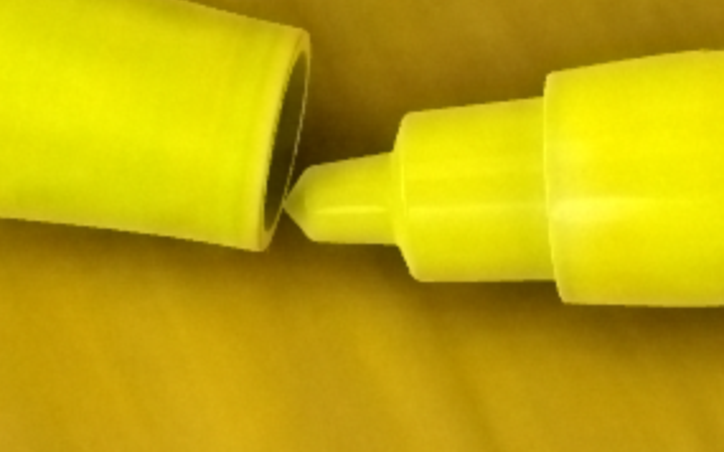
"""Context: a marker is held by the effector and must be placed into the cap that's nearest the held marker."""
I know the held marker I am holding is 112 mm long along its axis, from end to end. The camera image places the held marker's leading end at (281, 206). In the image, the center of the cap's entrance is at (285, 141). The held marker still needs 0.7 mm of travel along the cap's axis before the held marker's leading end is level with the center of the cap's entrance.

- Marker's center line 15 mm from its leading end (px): (497, 191)
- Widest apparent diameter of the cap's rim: 184 px
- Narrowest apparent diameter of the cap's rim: 23 px
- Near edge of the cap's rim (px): (273, 138)
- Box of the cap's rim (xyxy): [263, 51, 306, 231]
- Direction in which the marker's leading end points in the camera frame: [-0.99, 0.06, 0.16]
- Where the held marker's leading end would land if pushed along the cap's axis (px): (272, 204)
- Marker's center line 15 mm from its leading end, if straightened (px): (493, 248)
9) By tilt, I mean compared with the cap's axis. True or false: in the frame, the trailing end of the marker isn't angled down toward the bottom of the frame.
True
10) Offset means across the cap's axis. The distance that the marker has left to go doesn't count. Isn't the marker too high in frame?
No
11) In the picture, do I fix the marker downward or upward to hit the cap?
Fix it upward in the picture.
